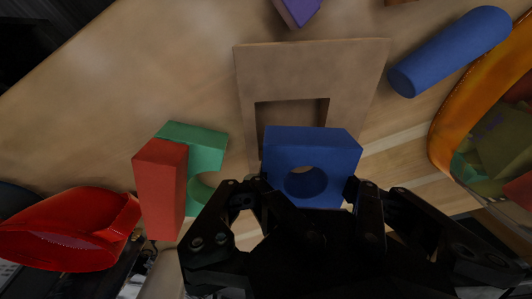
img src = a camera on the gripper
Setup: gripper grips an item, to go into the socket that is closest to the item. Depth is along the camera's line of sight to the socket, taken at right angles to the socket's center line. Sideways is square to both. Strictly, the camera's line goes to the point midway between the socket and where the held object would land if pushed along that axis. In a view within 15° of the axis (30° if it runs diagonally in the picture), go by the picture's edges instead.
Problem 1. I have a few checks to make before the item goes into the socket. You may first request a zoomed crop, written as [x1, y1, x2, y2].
[240, 70, 410, 240]
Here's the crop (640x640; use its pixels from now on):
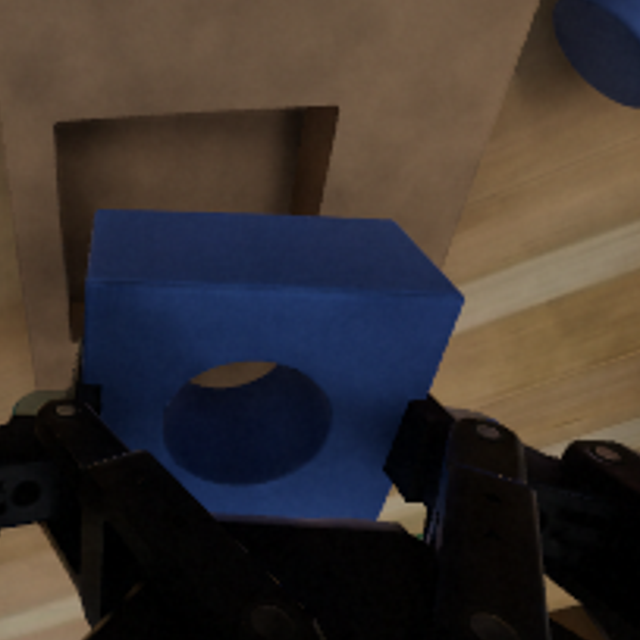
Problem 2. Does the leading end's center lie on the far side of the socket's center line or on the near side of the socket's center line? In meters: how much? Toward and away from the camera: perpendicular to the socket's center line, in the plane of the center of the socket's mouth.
Far side, 0.0182 m
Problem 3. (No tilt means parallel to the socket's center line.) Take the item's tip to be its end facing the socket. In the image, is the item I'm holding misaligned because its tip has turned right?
Yes
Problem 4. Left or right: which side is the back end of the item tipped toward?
Left
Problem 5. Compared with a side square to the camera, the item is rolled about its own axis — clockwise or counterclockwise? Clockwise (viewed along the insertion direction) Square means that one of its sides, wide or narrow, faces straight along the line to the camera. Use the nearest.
Clockwise
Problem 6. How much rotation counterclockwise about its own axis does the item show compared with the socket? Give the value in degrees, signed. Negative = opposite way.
-3
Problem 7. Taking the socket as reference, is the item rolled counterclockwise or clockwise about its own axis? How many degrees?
Clockwise, 3 degrees
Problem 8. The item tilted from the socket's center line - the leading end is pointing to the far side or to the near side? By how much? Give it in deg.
Far side, 7 degrees
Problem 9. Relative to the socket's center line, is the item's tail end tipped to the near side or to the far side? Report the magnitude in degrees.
Near side, 7 degrees
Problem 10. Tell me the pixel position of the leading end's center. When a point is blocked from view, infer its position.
(224, 335)
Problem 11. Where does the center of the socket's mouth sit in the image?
(189, 238)
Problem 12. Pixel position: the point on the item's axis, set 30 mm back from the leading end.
(241, 406)
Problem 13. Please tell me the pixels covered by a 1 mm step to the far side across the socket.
2.8
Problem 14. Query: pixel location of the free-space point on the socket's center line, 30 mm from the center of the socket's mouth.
(211, 296)
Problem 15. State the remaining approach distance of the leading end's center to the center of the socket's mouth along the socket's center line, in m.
0.0258 m
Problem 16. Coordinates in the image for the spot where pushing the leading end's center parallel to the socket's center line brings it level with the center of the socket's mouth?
(205, 283)
